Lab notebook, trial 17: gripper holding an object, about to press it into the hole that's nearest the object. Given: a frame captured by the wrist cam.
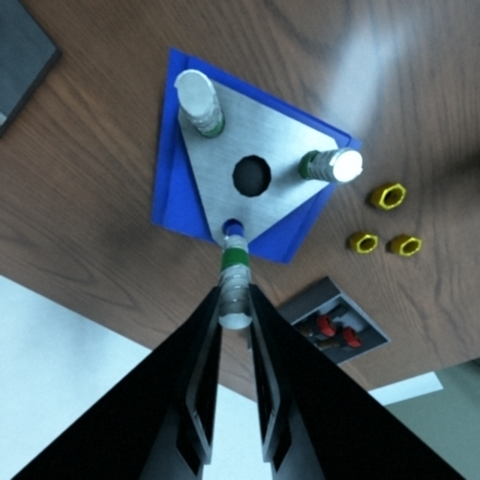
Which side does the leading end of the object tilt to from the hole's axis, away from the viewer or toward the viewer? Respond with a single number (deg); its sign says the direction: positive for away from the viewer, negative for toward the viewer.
-9
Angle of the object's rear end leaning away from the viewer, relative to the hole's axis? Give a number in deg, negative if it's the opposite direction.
+9
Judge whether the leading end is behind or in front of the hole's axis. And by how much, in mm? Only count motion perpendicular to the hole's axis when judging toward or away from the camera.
In front, 3.5 mm
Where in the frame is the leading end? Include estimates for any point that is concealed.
(235, 230)
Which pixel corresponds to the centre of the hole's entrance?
(232, 229)
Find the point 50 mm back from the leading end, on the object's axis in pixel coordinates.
(235, 268)
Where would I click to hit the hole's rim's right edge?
(243, 229)
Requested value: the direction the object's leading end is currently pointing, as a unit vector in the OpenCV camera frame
[-0.02, -0.58, 0.81]
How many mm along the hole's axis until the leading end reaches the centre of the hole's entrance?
Unclear at this size: about 0 to 12 mm. A closer look would settle it.
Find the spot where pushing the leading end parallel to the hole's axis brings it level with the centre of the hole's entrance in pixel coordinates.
(235, 226)
